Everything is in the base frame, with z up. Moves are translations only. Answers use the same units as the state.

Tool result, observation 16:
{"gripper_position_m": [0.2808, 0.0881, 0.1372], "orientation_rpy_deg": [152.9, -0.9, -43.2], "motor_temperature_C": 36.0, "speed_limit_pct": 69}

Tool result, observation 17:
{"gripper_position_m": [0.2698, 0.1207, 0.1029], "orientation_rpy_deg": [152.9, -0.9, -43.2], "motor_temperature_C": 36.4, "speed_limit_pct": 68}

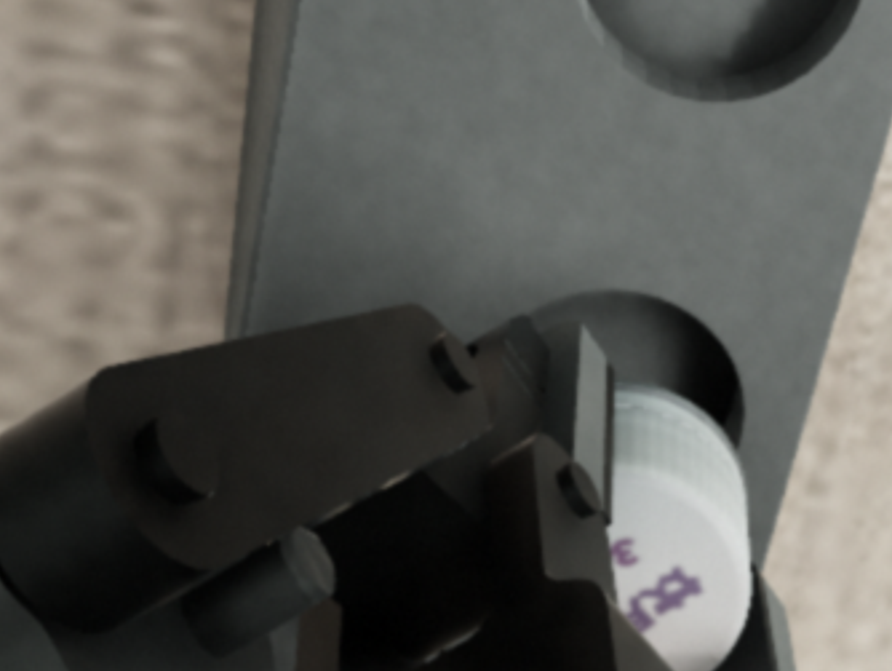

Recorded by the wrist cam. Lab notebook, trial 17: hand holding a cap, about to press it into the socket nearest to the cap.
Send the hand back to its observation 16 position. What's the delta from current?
[0.0110, -0.0326, 0.0343]
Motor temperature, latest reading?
36.4 C
